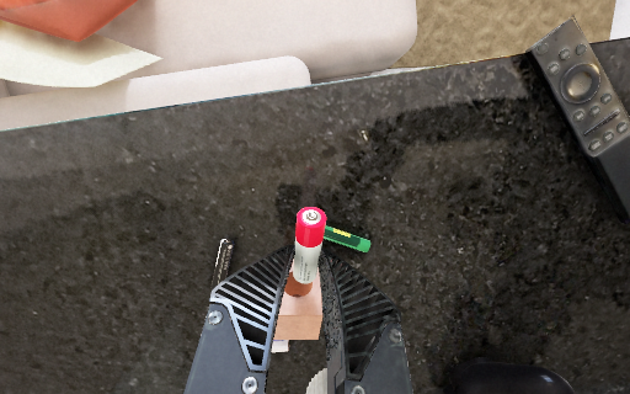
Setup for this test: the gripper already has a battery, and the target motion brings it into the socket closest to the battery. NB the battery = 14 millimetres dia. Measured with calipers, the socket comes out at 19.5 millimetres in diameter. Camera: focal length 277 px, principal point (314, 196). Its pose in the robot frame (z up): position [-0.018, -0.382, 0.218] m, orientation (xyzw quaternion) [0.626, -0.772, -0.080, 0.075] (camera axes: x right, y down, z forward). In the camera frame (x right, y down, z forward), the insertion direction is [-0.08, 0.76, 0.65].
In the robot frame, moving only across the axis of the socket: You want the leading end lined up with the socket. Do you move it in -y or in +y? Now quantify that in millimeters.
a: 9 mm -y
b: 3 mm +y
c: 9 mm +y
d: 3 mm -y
b
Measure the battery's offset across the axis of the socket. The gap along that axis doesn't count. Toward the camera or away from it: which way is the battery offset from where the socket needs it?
Toward
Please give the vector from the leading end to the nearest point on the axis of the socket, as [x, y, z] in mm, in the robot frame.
[3.5, 3.2, -4.6]
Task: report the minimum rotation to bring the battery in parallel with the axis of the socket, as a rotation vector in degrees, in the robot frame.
[0, 2, 1]
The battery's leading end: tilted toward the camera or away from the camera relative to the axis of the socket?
Away
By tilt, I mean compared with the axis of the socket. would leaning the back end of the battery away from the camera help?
yes
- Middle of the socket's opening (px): (297, 283)
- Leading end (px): (304, 273)
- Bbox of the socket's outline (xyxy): [282, 270, 312, 297]
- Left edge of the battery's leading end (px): (293, 272)
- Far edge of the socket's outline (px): (298, 270)
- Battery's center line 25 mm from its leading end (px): (308, 247)
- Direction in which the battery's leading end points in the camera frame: [-0.09, 0.73, 0.68]
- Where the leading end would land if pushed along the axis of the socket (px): (303, 291)
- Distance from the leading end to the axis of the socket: 7 mm
